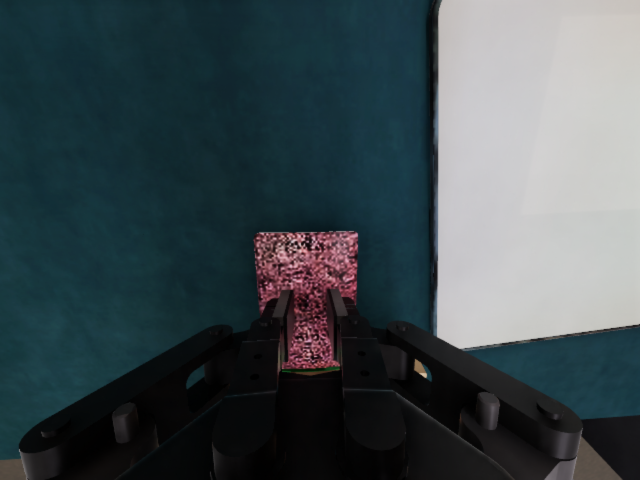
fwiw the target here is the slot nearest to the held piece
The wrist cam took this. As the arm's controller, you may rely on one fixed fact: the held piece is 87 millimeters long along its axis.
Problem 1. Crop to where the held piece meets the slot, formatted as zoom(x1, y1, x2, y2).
zoom(190, 210, 420, 440)
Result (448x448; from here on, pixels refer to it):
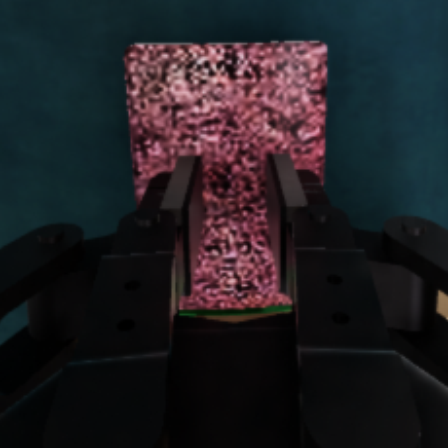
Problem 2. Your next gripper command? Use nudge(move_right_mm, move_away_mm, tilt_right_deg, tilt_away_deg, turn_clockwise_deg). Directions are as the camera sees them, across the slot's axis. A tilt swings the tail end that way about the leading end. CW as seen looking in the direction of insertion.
nudge(-0.6, -0.6, 0, -4, 0)
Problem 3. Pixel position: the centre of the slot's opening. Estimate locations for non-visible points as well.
[230, 309]
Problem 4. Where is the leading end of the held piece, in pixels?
[232, 306]
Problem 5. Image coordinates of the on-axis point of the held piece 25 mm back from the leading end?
[230, 239]
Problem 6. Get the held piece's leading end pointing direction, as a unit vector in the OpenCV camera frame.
[0.01, 0.96, 0.27]
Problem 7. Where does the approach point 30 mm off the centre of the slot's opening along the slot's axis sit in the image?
[228, 231]
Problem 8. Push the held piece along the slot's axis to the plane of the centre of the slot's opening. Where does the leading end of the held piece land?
[232, 308]
